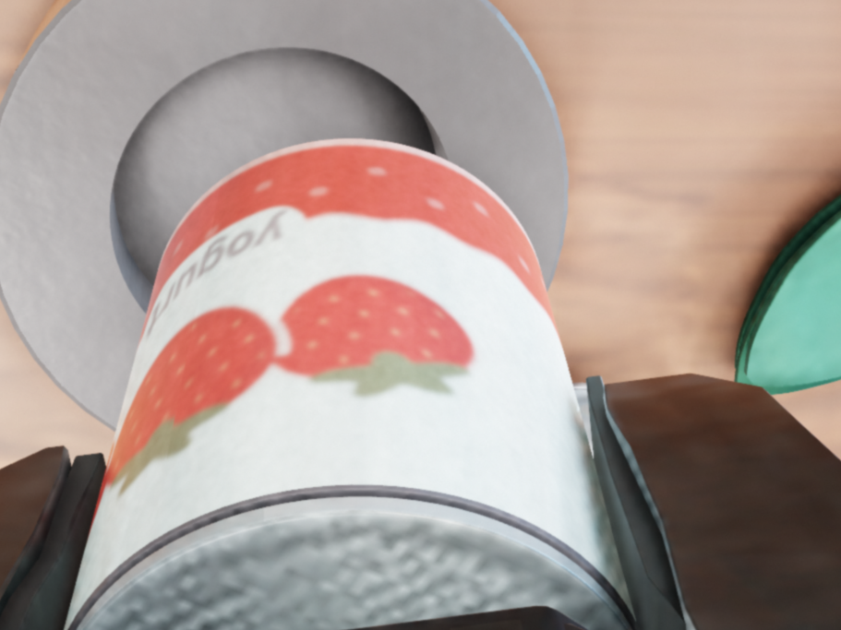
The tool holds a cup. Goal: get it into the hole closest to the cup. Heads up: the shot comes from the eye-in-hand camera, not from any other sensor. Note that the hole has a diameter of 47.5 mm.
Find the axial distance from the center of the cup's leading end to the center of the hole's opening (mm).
32.8 mm
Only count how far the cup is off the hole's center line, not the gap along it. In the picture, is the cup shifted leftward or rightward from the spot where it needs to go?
It's shifted rightward.
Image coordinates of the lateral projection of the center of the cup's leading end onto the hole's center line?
[309, 311]
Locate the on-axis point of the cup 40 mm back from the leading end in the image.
[352, 551]
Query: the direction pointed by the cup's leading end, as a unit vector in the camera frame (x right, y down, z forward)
[-0.04, -0.48, 0.88]
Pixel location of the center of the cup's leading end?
[350, 311]
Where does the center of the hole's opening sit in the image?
[286, 218]
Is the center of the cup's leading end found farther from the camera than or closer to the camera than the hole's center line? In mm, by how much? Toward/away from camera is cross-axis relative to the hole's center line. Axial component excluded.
Farther, 1.5 mm
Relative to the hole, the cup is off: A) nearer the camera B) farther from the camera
B
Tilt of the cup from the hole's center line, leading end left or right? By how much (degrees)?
Right, 8.9°
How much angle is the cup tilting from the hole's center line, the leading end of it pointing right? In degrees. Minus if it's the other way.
8.9
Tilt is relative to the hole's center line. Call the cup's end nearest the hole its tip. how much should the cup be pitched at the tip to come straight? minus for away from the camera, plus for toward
-6.6°
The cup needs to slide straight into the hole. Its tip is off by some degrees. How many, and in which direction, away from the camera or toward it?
6.6 degrees, toward the camera.
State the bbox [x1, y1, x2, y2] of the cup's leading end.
[154, 135, 543, 465]
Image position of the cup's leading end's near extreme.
[298, 140]
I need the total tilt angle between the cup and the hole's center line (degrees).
11.0°
